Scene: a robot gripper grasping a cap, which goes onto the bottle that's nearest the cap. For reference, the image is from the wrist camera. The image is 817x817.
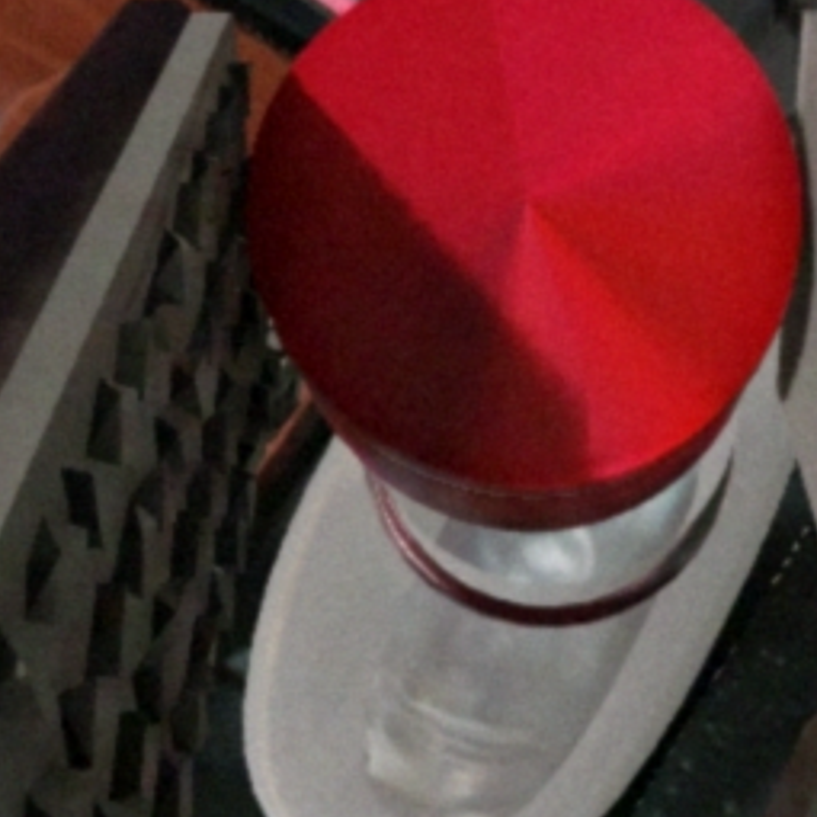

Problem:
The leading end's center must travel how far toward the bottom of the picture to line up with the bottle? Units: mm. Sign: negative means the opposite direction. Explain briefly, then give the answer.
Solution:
Leading end at x=528, y=288, bottle at x=552, y=394
Gap along the axis ≈ 8.1 mm
Pushed straight on, it lands at x=528, y=319
Its miss has a component of 75.0 px toward the top of the picture
Scale that way ≈ 14.51 px/mm
Offset = 75.0 / 14.51 = 5.2 mm
Answer: +5.2
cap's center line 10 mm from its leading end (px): x=528, y=243
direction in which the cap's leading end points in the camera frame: [-0.03, 0.27, 0.96]
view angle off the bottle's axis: 11°
